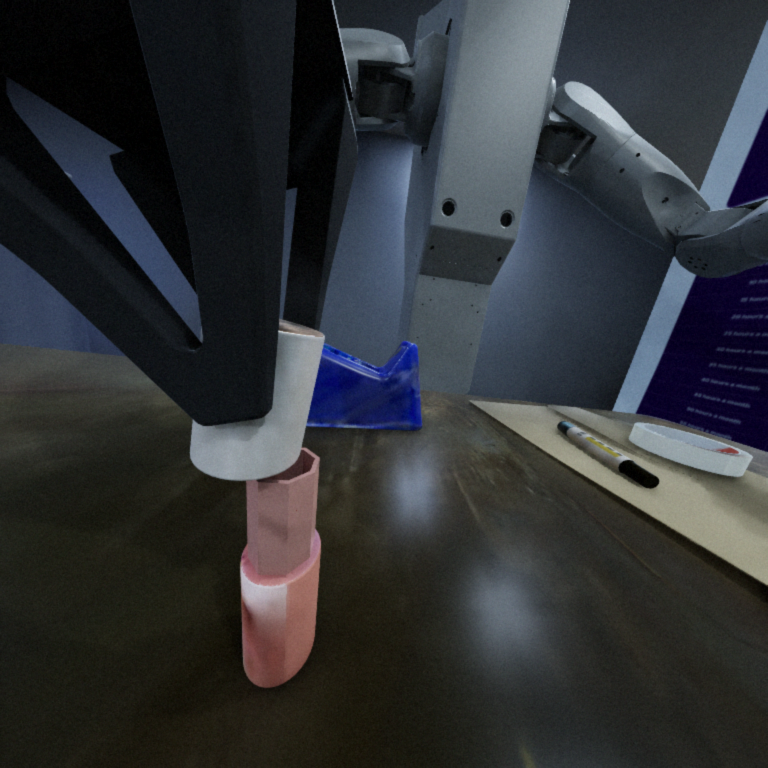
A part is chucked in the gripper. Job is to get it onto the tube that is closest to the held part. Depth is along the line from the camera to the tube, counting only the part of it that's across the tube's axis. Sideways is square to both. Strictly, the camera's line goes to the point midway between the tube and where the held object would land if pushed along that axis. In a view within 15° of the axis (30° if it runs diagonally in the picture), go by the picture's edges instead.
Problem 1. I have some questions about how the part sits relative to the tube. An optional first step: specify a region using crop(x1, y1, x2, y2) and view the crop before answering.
crop(90, 300, 410, 620)
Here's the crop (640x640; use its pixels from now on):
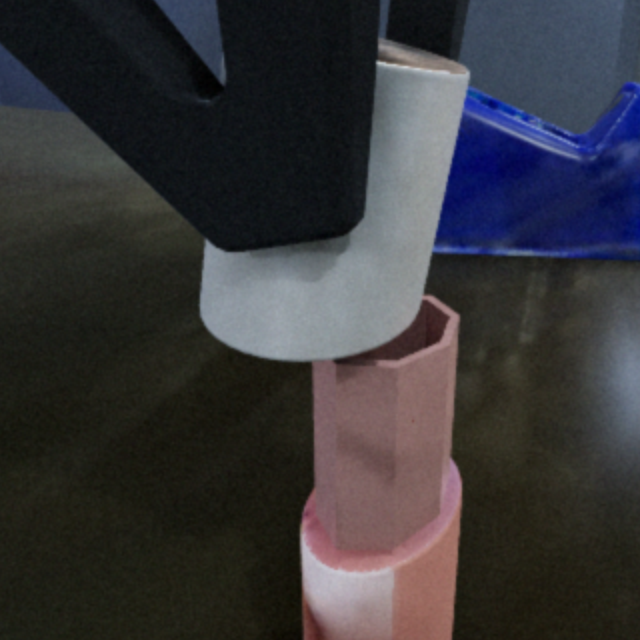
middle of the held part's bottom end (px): x=321, y=300
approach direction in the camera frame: [-0.12, 0.97, 0.23]
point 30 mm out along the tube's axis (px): x=395, y=134
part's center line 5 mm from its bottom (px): x=326, y=268

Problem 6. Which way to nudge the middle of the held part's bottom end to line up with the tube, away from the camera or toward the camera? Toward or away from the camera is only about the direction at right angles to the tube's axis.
away

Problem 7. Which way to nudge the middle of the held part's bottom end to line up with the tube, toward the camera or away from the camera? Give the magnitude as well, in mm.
away, 2.5 mm

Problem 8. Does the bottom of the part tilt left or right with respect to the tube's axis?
left

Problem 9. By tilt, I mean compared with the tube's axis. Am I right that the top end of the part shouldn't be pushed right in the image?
Yes
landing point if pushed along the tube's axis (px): x=321, y=344

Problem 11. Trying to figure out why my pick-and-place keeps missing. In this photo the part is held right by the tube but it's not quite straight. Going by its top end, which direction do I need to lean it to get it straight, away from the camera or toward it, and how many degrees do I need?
Away from the camera, 4.1°

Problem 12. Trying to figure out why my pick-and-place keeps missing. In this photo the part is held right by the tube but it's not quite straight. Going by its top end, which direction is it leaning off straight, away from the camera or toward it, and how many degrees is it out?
Toward the camera, 4.1°
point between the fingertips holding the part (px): x=355, y=202
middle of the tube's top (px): x=390, y=325
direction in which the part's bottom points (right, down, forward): [-0.27, 0.93, 0.23]
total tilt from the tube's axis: 8.8 degrees
